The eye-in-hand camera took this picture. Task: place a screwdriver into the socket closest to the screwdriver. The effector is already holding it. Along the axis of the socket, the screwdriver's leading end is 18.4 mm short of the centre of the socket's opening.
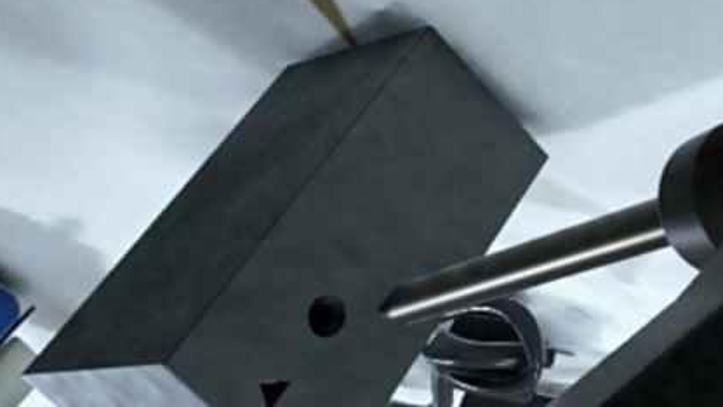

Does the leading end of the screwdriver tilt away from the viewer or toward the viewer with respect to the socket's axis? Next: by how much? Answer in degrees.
away, 9°
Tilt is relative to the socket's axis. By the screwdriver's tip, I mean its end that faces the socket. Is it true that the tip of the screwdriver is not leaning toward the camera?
Yes
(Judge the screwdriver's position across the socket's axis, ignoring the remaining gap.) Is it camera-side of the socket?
Yes.
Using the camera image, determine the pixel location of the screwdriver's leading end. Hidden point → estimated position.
(384, 310)
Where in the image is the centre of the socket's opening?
(327, 315)
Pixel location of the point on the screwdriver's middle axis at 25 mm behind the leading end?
(468, 283)
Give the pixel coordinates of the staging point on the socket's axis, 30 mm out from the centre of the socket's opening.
(446, 303)
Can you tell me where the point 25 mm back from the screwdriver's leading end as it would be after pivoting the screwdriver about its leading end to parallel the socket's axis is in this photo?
(493, 299)
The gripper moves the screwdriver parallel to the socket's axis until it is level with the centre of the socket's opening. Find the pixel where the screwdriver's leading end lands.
(313, 318)
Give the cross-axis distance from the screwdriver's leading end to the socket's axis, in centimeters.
0.23 cm
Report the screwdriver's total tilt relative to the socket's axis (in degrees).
10°
